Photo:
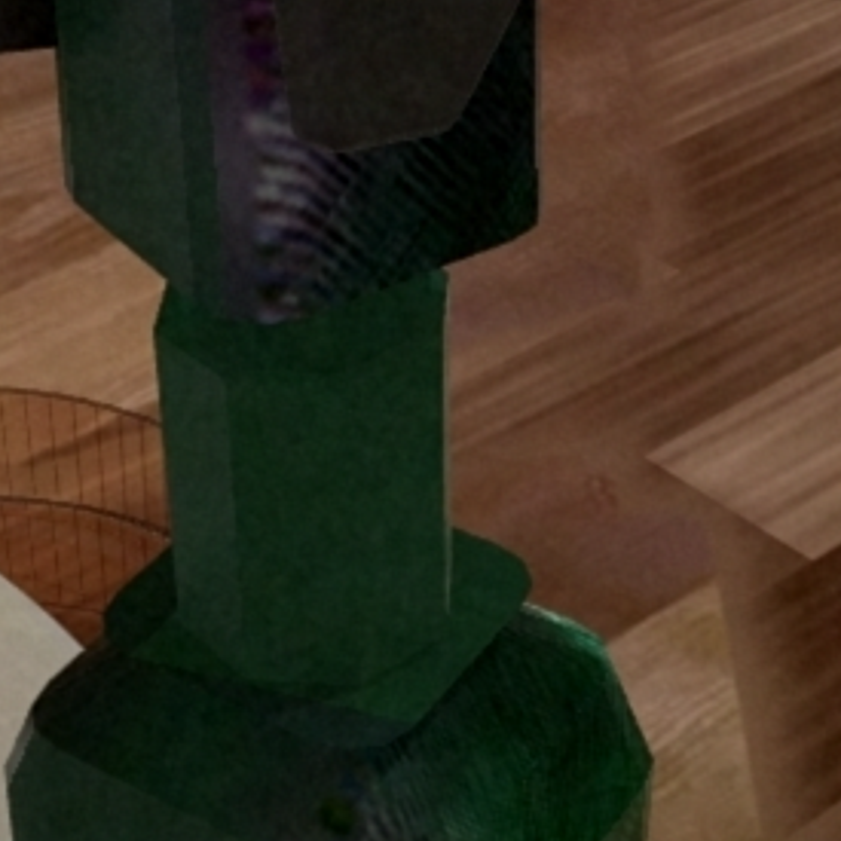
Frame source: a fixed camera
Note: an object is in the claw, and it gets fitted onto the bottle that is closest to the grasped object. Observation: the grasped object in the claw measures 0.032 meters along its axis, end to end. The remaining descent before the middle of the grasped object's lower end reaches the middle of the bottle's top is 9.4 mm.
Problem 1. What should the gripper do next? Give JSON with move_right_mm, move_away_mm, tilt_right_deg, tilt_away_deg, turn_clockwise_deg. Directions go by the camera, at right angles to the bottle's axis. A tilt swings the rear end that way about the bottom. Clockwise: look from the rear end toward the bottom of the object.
{"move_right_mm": -0.1, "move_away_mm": 0.0, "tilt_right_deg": 0, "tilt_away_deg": -1, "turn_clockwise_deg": 0}
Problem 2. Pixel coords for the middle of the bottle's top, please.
(302, 300)
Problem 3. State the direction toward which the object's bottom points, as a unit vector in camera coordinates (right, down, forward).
[0.06, 0.86, 0.51]
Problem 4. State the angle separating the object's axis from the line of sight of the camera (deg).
61 degrees
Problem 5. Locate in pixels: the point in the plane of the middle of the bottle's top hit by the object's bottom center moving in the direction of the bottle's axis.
(303, 300)
